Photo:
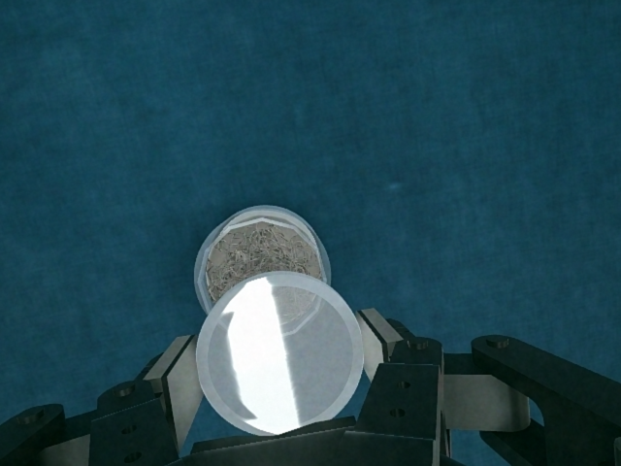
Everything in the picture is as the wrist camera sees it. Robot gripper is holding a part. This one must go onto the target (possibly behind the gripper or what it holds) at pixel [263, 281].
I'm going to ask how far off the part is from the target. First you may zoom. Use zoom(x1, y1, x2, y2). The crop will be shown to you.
zoom(120, 156, 430, 466)
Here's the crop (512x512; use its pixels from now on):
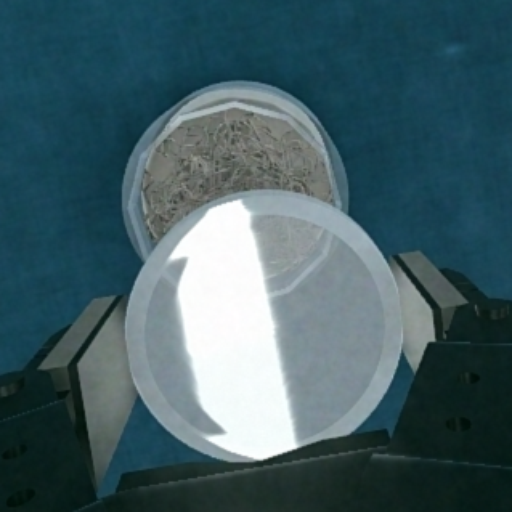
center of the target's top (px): (236, 207)
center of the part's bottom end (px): (266, 320)
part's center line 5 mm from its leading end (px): (266, 329)
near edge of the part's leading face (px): (276, 189)
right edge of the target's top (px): (340, 213)
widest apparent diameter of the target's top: 213 px
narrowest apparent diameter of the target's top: 201 px
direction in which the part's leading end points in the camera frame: [-0.09, -0.08, 0.99]
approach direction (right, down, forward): [-0.08, -0.16, 0.98]
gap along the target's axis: 0.020 m
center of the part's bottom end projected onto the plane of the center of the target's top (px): (266, 282)
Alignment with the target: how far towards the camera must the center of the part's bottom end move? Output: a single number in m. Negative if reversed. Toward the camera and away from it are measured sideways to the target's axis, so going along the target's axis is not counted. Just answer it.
+0.020
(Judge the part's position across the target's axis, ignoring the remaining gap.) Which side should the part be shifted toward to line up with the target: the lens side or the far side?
the lens side
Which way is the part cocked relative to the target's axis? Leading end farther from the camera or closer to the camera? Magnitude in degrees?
farther, 5°
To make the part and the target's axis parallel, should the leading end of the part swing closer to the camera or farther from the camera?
closer
